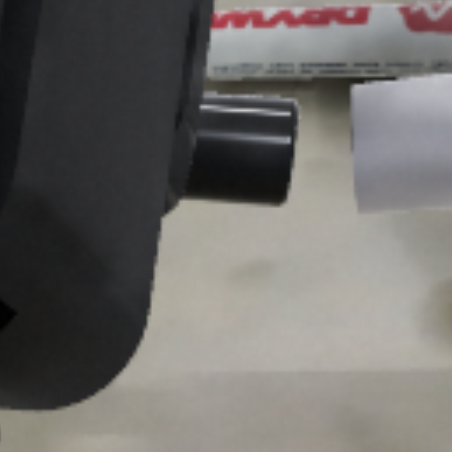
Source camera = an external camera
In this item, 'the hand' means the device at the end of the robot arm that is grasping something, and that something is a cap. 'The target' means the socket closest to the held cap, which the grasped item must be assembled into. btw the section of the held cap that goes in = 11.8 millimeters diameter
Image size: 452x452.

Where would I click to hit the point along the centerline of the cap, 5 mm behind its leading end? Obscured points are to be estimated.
(245, 150)

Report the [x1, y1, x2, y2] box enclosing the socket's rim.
[351, 95, 359, 205]

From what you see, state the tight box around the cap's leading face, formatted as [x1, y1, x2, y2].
[284, 98, 299, 207]

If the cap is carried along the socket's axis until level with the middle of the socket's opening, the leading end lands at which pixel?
(354, 147)

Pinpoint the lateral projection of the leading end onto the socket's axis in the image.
(293, 156)

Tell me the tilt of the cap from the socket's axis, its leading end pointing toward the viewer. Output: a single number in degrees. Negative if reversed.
-9

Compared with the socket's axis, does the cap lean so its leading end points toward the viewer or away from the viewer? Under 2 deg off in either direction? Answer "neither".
away

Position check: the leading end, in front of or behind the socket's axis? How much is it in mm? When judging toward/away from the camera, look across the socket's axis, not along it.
Can't tell exactly from this view: somewhere between 19 mm in front and 9 mm behind. I'd look again from closer, or from another side.

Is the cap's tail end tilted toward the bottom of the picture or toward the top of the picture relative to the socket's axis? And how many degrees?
up, 10 deg

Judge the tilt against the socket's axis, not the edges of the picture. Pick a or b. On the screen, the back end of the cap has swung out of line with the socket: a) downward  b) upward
b
